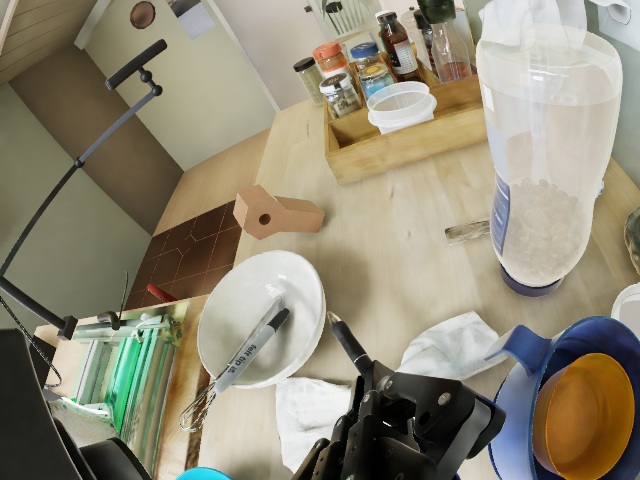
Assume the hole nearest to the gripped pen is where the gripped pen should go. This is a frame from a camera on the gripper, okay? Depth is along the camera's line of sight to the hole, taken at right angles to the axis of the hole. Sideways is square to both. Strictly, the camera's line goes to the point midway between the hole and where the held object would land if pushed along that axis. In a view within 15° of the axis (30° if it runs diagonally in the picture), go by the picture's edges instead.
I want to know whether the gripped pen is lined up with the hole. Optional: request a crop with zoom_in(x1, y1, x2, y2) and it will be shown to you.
zoom_in(180, 170, 410, 400)
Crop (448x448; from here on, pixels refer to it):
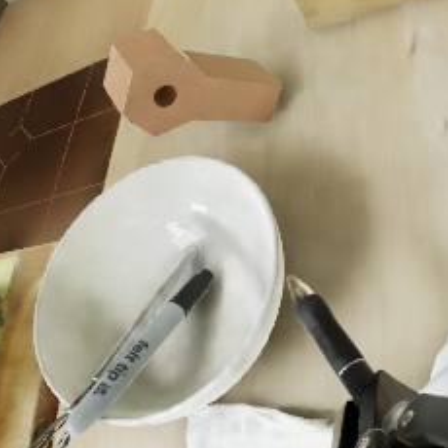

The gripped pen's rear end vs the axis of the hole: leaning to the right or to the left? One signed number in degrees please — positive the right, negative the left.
-4

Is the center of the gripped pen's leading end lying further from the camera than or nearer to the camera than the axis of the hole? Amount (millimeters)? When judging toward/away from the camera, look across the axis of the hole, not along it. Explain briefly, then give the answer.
Leading end at (289, 276), hole at (165, 96)
Gap along the axis ≈ 146.7 mm
Pushed straight in, it lands at (157, 106)
Its miss has a component of 3.1 px further from the camera
Scale that way ≈ 1.47 px/mm
Offset = 3.1 / 1.47 = 2.1 mm
So: 2.1 mm further

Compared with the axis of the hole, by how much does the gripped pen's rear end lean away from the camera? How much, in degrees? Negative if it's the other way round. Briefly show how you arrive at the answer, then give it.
Leading end at (289, 276)
50 mm back along its center line: (357, 377)
If it were straight, that would be at (364, 368)
The difference has a component of 2.9 px further from the camera
At about 1.17 px/mm, that's 2.9 / 1.17 = 2.5 mm
Its rear end leans asin(2.5 / 50) = 3° that way, so its leading end points nearer to the camera
So: 3

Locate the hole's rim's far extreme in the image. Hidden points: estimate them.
(171, 104)

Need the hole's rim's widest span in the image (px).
25

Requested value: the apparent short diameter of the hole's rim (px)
20

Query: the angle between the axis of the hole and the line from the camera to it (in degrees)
34

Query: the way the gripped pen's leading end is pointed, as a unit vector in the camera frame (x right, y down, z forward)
[-0.45, -0.56, 0.70]

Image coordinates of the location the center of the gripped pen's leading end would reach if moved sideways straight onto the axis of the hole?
(301, 262)
